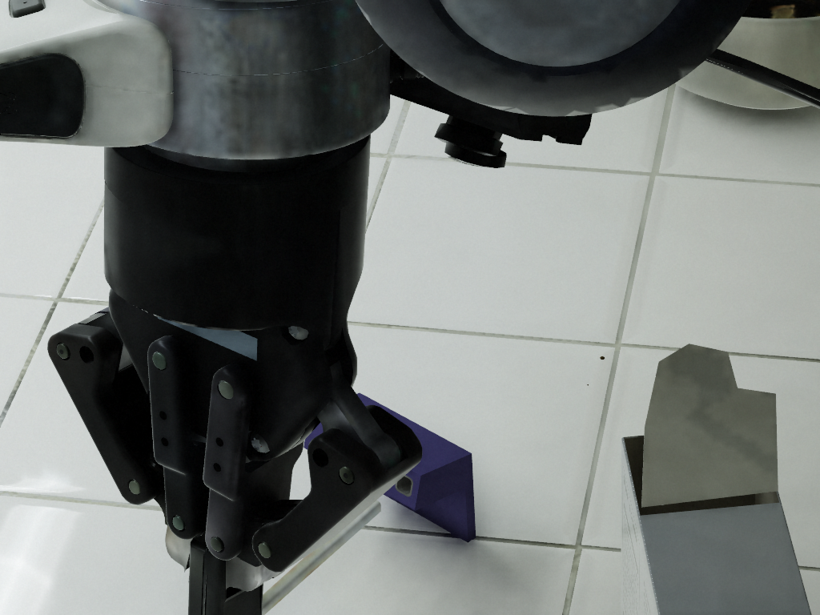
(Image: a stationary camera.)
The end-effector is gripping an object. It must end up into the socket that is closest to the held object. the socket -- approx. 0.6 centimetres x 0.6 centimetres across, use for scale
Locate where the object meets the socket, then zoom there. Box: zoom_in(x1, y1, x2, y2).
zoom_in(340, 440, 450, 550)
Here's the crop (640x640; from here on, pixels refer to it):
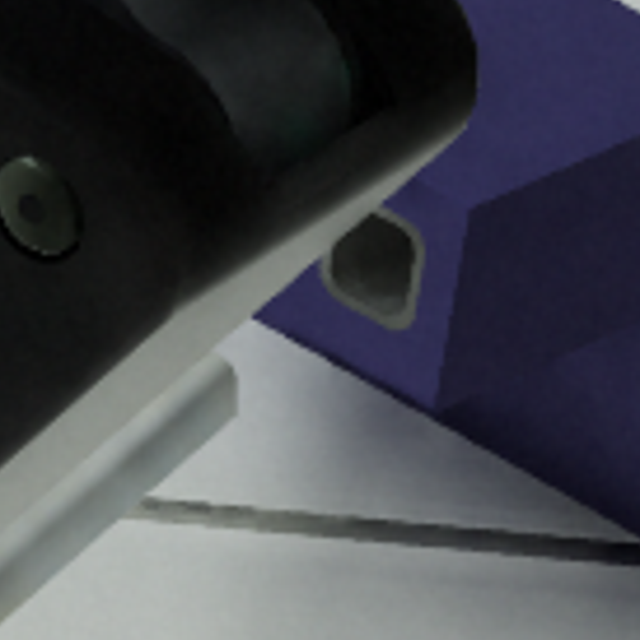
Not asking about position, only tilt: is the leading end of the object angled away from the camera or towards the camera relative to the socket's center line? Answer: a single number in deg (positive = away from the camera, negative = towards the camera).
-7
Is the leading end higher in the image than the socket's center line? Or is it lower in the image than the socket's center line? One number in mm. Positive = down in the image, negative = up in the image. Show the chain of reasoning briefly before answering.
Leading end at [203, 377], socket at [372, 260]
Gap along the axis ≈ 16.2 mm
Pushed straight in, it lands at [387, 297]
Its miss has a component of 40.3 px down in the image
Scale that way ≈ 17.25 px/mm
Offset = 40.3 / 17.25 = 2.3 mm
So: 2.3
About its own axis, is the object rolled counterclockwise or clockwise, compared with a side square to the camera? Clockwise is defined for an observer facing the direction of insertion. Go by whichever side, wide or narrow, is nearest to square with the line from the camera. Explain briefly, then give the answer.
Across its leading end, its midline runs from [170, 361] to [237, 394]
Square to the camera, that would run from [175, 346] to [231, 409]
So it's rolled about 35° counterclockwise
So: Counterclockwise
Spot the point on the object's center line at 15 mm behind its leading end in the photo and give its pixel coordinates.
[42, 521]
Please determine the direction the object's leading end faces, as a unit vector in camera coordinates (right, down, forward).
[0.60, -0.50, 0.63]
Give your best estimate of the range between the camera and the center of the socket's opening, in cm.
90.8 cm
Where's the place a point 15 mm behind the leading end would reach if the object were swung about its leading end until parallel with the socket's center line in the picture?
[29, 454]
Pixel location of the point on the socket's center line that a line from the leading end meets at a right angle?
[188, 340]
